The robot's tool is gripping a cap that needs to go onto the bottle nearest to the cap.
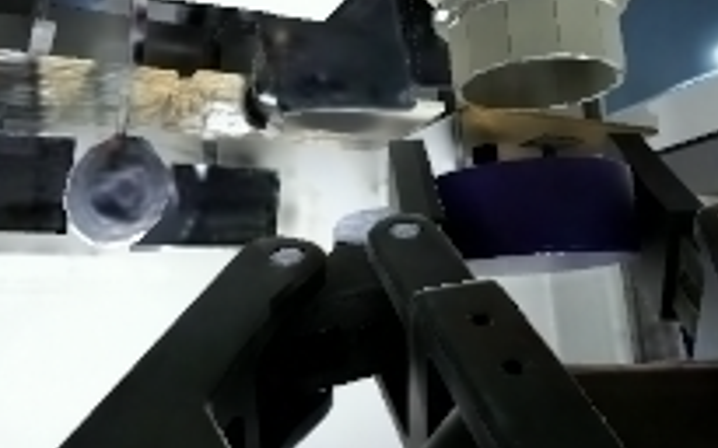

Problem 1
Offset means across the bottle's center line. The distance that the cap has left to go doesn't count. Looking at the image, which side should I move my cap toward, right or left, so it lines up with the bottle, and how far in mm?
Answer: Right, 5 mm

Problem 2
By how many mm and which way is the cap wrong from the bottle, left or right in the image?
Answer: 5 mm left

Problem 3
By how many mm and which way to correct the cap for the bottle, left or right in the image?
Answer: 5 mm right
